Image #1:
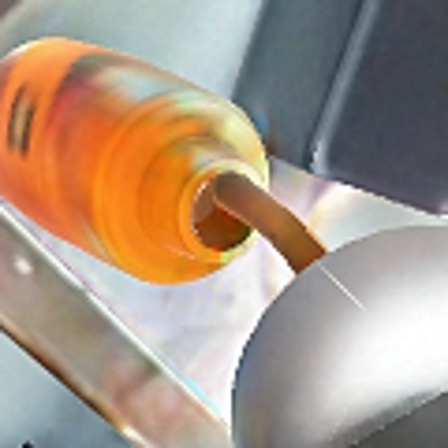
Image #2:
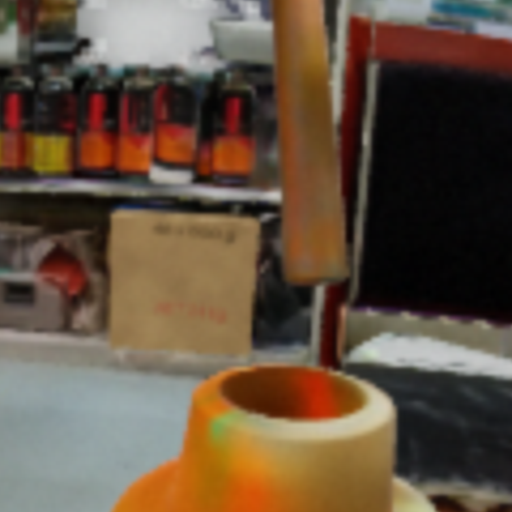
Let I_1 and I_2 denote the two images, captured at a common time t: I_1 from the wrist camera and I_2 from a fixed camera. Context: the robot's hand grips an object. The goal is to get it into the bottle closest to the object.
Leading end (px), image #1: (228,188)
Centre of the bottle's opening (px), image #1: (226,211)
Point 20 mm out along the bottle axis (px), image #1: (279,238)
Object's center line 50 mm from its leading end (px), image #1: (306,269)
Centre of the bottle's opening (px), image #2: (294,392)
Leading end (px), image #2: (317,286)
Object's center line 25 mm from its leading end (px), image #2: (290,57)
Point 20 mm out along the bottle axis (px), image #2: (312,194)
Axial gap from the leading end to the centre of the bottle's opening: 9 mm
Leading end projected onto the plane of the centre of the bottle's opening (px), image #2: (309,366)
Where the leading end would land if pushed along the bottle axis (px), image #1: (205,177)
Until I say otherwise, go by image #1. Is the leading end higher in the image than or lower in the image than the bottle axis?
Higher
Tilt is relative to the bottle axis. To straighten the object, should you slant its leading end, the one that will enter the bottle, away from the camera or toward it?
toward
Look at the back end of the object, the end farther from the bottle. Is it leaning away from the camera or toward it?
Toward it
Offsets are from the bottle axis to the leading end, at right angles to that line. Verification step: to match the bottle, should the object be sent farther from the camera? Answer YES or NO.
YES
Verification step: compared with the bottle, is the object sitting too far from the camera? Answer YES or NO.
NO
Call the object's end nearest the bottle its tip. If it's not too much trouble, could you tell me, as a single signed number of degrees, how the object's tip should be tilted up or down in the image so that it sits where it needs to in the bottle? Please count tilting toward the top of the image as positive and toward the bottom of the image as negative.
-6.9°
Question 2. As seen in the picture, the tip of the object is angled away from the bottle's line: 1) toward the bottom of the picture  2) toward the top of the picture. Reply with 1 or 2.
2
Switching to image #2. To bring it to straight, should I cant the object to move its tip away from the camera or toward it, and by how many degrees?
Tip away from the camera, 11.0°
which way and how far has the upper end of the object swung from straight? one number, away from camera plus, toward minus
+11.0°
